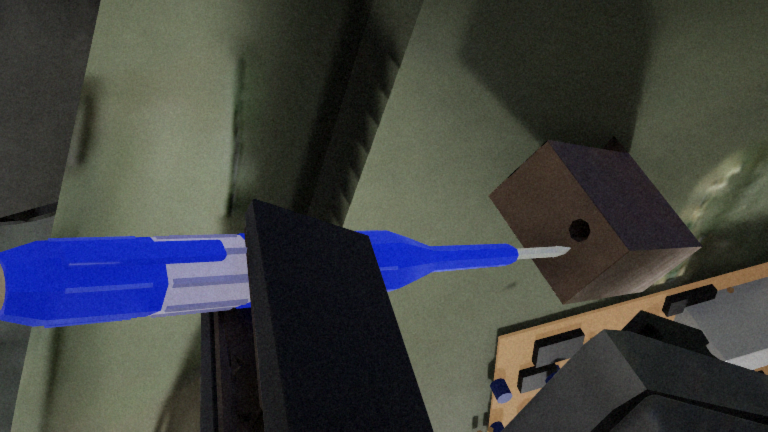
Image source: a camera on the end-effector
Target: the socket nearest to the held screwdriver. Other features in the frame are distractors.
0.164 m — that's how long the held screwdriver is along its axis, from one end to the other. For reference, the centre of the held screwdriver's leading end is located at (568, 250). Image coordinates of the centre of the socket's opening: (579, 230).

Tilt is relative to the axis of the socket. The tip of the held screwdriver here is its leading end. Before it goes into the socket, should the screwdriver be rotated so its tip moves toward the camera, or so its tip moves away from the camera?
It should be rotated so its tip moves away from the camera.
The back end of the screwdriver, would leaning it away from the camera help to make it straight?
No
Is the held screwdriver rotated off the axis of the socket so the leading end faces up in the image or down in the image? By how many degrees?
0 degrees
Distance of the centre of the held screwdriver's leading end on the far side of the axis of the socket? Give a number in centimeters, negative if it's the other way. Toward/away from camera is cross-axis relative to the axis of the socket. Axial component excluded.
0.3
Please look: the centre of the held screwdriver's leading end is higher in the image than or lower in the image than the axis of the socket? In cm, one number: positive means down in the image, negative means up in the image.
0.6
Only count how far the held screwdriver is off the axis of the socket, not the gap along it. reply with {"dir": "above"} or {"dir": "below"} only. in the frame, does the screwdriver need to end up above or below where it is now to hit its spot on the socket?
{"dir": "above"}
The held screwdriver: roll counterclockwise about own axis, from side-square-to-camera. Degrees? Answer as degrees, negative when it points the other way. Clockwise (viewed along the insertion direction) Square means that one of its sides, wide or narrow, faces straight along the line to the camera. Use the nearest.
34
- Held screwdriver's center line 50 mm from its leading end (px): (456, 257)
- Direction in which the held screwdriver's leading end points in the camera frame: [0.71, -0.01, 0.70]
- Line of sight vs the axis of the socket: 26 degrees
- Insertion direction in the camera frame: [0.63, 0.01, 0.78]
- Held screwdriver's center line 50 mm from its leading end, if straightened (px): (475, 255)
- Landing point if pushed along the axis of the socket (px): (570, 250)
